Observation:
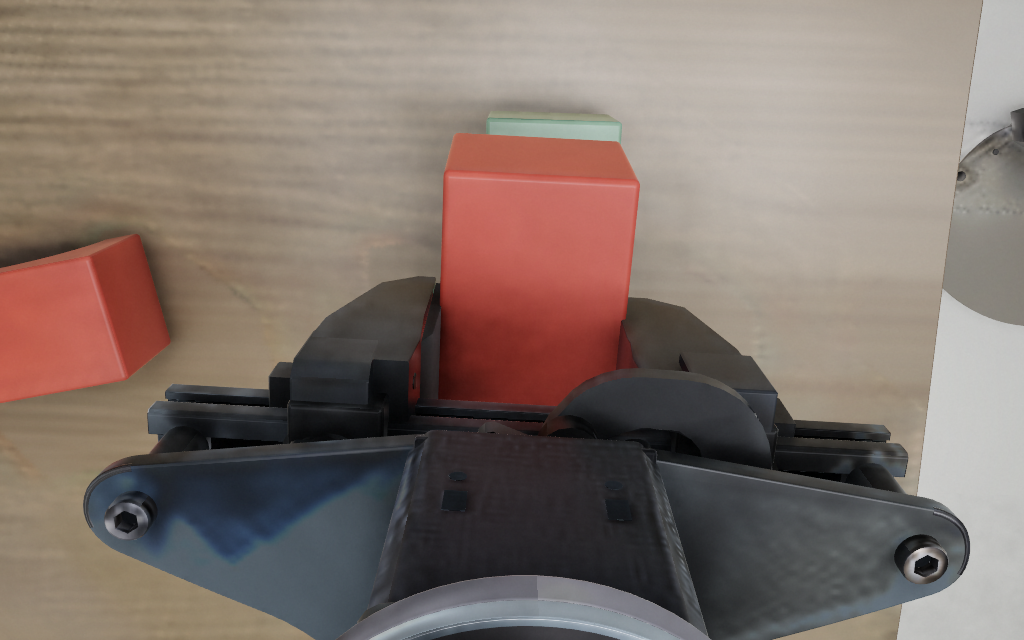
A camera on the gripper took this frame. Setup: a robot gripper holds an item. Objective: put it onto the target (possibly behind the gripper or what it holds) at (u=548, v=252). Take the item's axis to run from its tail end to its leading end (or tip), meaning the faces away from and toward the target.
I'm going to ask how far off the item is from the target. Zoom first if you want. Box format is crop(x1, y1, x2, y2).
crop(250, 0, 850, 600)
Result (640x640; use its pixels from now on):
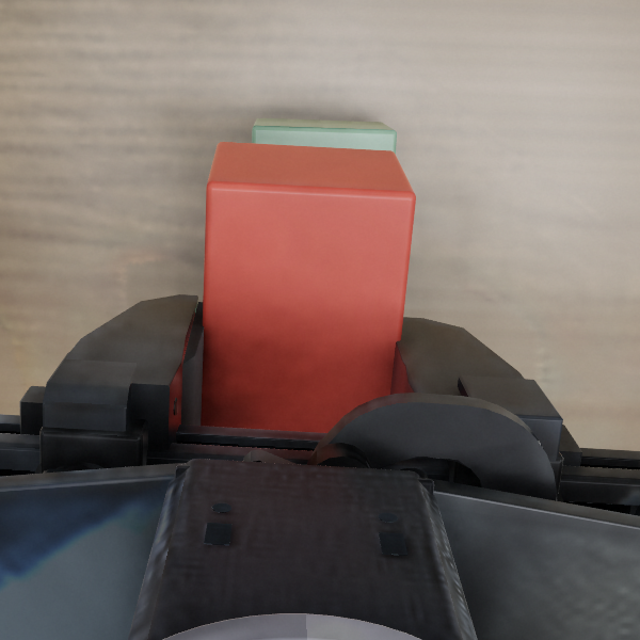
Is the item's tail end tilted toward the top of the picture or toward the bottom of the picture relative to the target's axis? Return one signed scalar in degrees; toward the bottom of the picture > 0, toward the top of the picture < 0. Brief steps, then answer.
Leading end at x=295, y=312
20 mm back along its center line: x=297, y=356
If it were straight, that would be at x=297, y=341
The difference has a component of 15.1 px toward the bottom of the picture
At about 6.02 px/mm, that's 15.1 / 6.02 = 2.5 mm
Its tail end leans asin(2.5 / 20) = 7° that way, so its leading end points toward the top of the picture
So: 7
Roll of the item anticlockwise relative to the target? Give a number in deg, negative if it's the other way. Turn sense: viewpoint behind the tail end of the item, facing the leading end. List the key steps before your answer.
Across its leading end, its midline runs from x=211, y=308 to x=379, y=316
Matched to the target, that would run from x=211, y=309 to x=379, y=315
So it's rolled about 1° clockwise
So: -1
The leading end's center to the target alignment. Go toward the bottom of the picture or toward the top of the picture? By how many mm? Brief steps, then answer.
Leading end at x=295, y=312, target at x=318, y=268
Gap along the axis ≈ 38.5 mm
Pushed straight on, it lands at x=293, y=270
Its miss has a component of 1.8 px toward the bottom of the picture
Scale that way ≈ 4.6 px/mm
Offset = 1.8 / 4.6 = 0.4 mm
So: up, 0.4 mm
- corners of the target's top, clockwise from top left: x=250, y=123, x=399, y=128, x=382, y=404, x=243, y=399
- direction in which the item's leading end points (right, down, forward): [0.00, -0.38, 0.93]
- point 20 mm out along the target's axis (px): x=322, y=288
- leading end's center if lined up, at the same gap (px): x=325, y=310
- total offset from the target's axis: 5.4 mm
